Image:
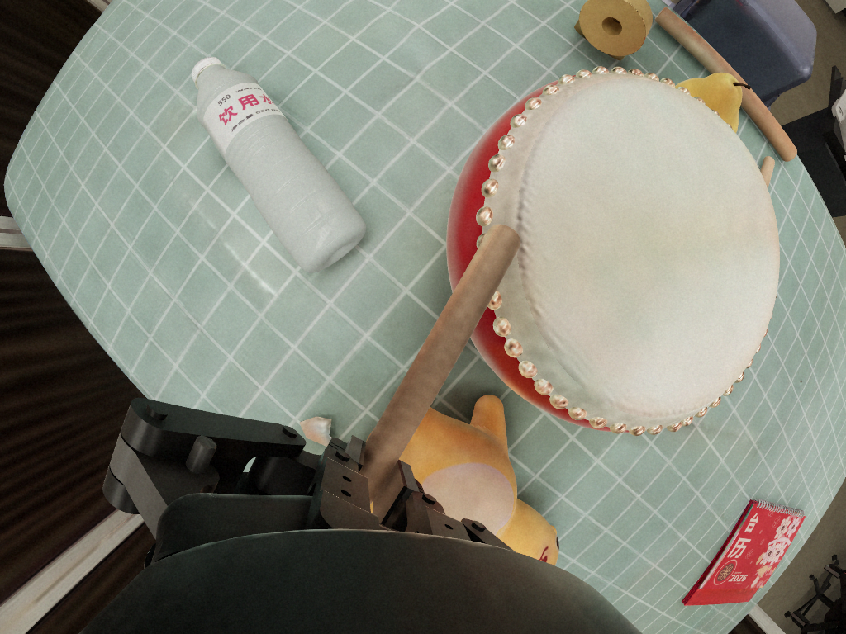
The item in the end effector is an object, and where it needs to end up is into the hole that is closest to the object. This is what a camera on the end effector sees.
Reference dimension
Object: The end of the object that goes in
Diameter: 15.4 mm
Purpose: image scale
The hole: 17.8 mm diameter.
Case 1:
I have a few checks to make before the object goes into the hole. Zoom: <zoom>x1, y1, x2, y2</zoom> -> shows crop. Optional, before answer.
<zoom>330, 0, 760, 430</zoom>
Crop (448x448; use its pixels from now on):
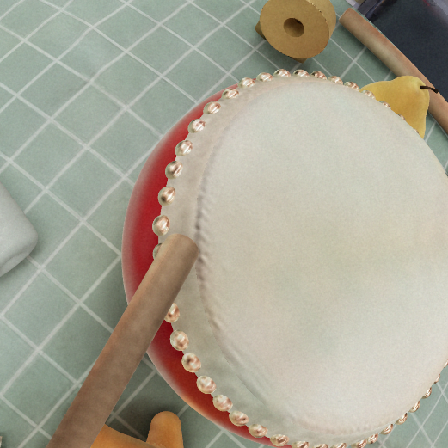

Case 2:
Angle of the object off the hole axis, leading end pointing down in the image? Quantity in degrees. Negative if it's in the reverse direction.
-9

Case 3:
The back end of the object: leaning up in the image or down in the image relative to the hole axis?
down
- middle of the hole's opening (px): [293, 27]
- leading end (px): [186, 239]
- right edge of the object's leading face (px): [199, 247]
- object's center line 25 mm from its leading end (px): [158, 290]
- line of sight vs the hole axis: 25°
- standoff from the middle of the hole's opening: 242.6 mm
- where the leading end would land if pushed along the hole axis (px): [312, 31]
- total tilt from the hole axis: 10°
